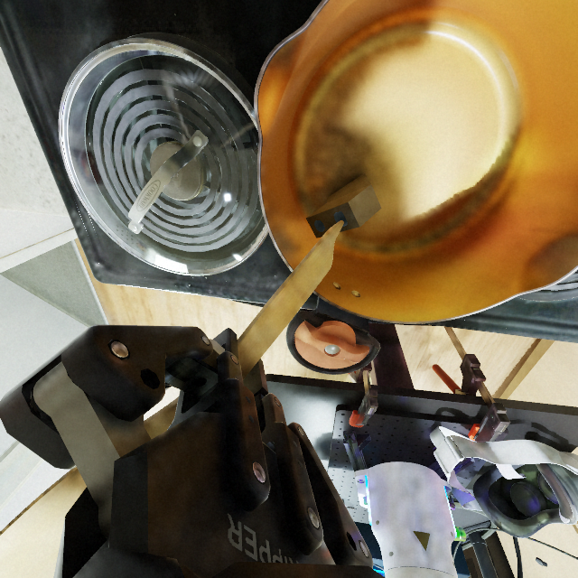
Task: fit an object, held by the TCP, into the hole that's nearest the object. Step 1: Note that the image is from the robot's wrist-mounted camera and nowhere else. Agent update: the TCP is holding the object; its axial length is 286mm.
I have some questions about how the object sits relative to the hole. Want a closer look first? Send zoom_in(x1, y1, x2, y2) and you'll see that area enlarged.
zoom_in(280, 190, 380, 290)
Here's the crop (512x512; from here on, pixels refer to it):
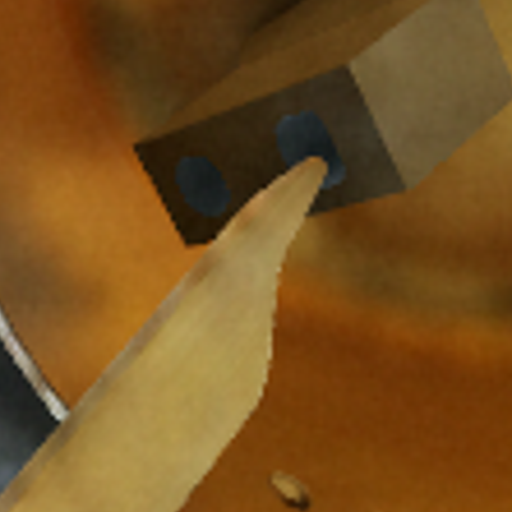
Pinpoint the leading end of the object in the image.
(315, 165)
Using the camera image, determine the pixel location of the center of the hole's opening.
(309, 151)
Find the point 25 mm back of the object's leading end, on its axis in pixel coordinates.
(244, 250)
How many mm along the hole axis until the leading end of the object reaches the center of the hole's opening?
5.1 mm
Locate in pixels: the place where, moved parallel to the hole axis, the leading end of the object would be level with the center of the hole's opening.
(332, 151)
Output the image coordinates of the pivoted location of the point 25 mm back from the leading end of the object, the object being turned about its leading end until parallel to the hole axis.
(224, 240)
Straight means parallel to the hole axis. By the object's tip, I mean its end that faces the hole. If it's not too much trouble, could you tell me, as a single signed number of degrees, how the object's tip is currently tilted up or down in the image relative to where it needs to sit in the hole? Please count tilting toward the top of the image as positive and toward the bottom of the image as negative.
+8°
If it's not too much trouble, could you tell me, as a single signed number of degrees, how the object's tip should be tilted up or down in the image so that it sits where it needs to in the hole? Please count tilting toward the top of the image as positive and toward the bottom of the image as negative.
-8°
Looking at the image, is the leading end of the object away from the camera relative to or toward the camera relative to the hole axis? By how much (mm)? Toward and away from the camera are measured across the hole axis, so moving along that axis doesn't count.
toward, 4.3 mm
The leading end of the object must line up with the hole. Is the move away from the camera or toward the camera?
away
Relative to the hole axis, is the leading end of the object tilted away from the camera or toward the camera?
away
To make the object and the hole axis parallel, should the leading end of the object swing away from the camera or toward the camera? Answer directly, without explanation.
toward
